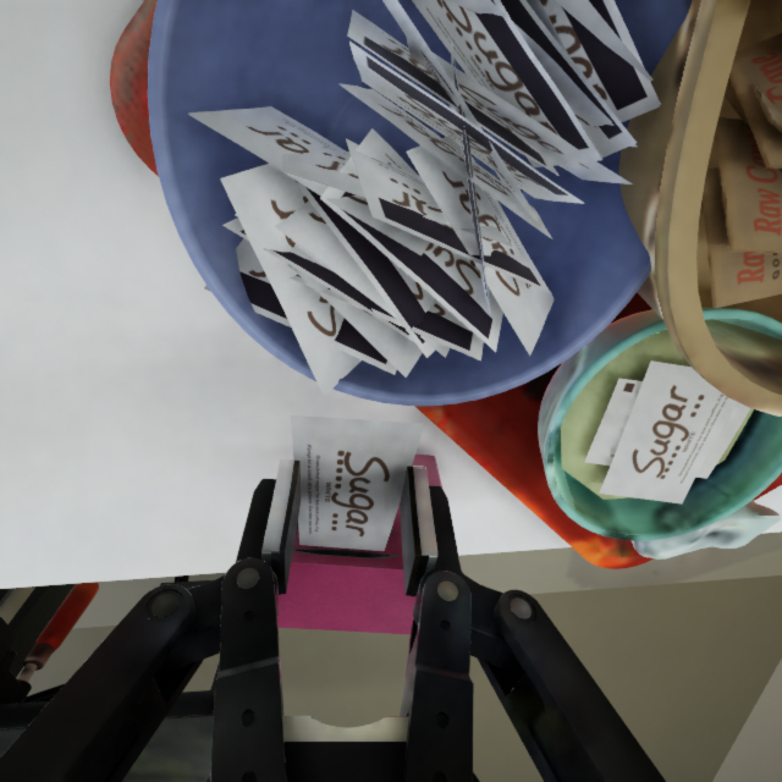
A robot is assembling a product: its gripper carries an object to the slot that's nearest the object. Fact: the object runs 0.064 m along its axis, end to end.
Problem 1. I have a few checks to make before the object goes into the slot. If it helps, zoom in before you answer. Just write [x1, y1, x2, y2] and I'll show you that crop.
[190, 400, 420, 630]
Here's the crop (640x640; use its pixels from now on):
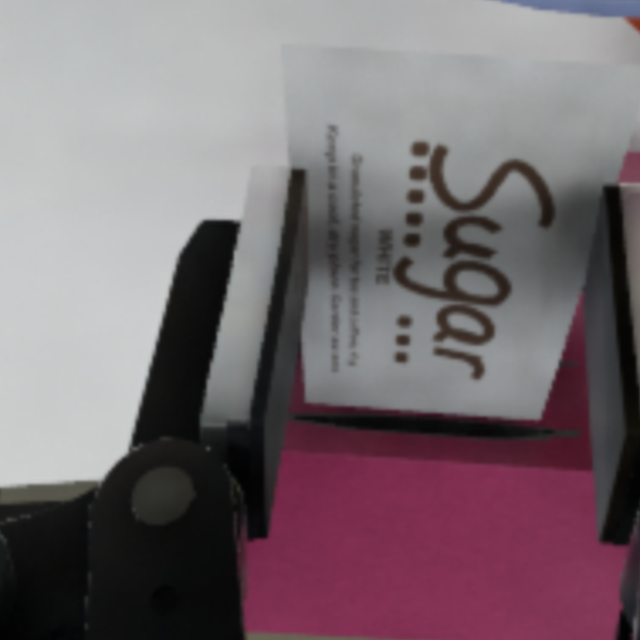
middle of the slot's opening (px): (426, 426)
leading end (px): (423, 411)
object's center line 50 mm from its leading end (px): (459, 148)
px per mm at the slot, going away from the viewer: 5.4
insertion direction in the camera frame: [-0.13, 0.90, 0.42]
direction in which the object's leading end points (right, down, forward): [-0.15, 0.83, 0.54]
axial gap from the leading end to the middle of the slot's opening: 2.4 mm
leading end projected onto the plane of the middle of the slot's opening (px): (422, 424)
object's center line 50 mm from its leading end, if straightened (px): (457, 113)
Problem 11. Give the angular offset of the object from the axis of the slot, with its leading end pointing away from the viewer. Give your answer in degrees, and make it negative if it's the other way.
8.0
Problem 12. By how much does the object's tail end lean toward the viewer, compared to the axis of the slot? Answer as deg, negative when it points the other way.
8.0
